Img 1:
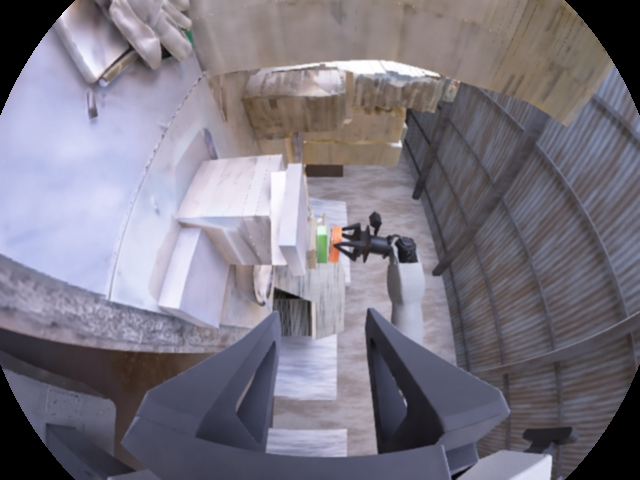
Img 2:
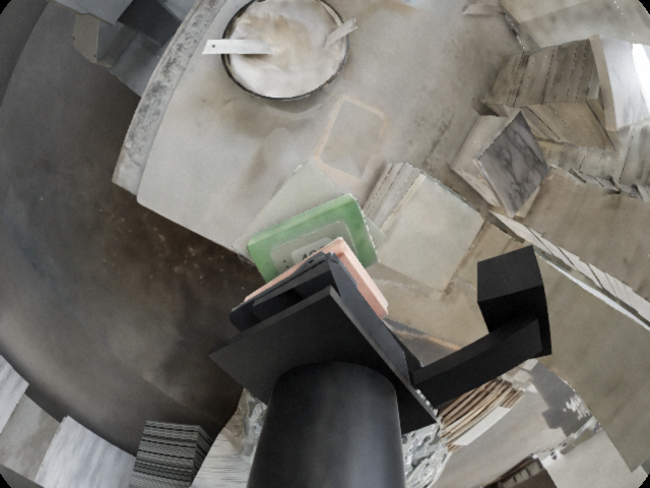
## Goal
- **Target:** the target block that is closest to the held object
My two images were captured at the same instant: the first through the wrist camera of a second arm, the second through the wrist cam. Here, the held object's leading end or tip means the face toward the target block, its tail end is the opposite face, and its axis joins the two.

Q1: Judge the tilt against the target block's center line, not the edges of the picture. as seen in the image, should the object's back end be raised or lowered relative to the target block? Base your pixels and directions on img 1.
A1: it should be raised.
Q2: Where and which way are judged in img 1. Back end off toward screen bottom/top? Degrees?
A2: Toward screen bottom, 5.8°
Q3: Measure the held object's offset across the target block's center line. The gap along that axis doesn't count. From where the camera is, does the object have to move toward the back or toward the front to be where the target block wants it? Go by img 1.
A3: front
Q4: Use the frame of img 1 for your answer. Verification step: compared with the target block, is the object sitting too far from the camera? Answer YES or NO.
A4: YES
